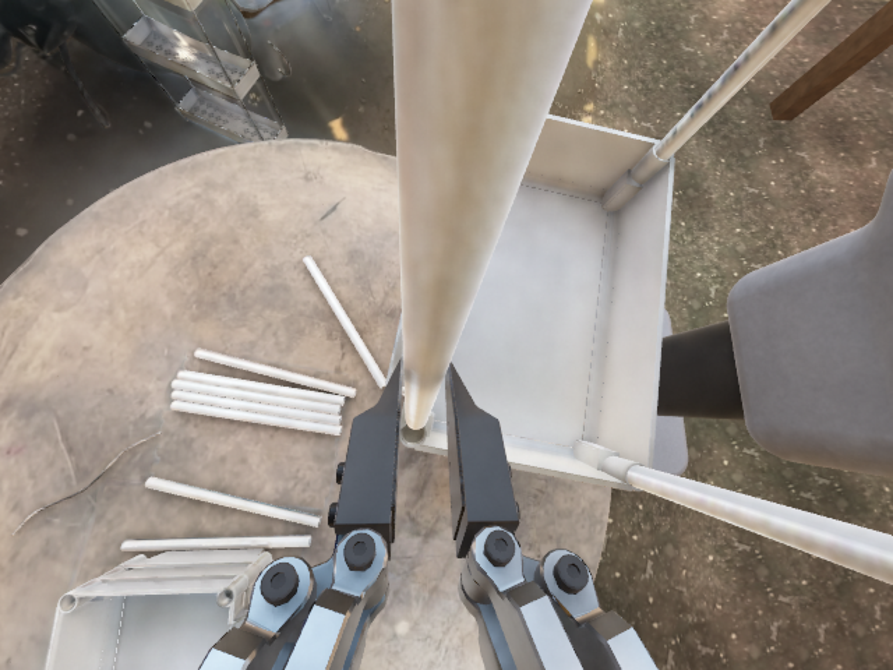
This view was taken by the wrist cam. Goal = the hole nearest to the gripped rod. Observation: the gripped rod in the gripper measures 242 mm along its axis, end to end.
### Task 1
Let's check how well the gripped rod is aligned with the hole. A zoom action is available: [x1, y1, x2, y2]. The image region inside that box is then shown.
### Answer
[350, 360, 490, 500]
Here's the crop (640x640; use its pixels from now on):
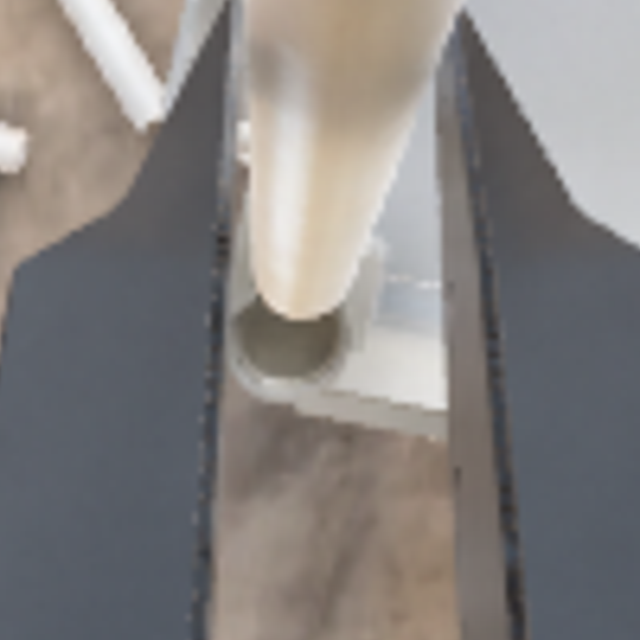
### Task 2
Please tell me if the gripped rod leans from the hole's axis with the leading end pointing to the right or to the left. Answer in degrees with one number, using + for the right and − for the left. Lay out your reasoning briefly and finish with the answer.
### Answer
Leading end at (303, 267)
50 mm back along its center line: (314, 205)
If it were straight, that would be at (302, 285)
The difference has a component of 10.4 px to the right
At about 8.94 px/mm, that's 10.4 / 8.94 = 1.2 mm
Its tail end leans asin(1.2 / 50) = 1° that way, so its leading end points to the left
=> -1
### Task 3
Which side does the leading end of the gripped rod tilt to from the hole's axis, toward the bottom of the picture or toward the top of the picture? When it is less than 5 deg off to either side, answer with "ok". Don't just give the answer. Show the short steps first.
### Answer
Leading end at (303, 267)
50 mm back along its center line: (314, 205)
If it were straight, that would be at (302, 285)
The difference has a component of 79.8 px toward the top of the picture
At about 9.12 px/mm, that's 79.8 / 9.12 = 8.8 mm
Its tail end leans asin(8.8 / 50) = 10° that way, so its leading end points toward the bottom of the picture
=> Down
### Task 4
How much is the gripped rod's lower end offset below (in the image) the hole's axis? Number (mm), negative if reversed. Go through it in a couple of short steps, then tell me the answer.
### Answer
Leading end at (303, 267), hole at (287, 337)
Gap along the axis ≈ 2.1 mm
Pushed straight in, it lands at (303, 266)
Its miss has a component of 70.4 px toward the top of the picture
Scale that way ≈ 7.25 px/mm
Offset = 70.4 / 7.25 = 9.7 mm
=> -9.7
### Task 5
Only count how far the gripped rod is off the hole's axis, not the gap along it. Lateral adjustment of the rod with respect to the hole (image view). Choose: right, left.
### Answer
Left
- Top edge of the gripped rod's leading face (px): (304, 216)
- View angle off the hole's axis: 5 deg
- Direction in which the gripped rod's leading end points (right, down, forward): [-0.10, 0.36, 0.93]
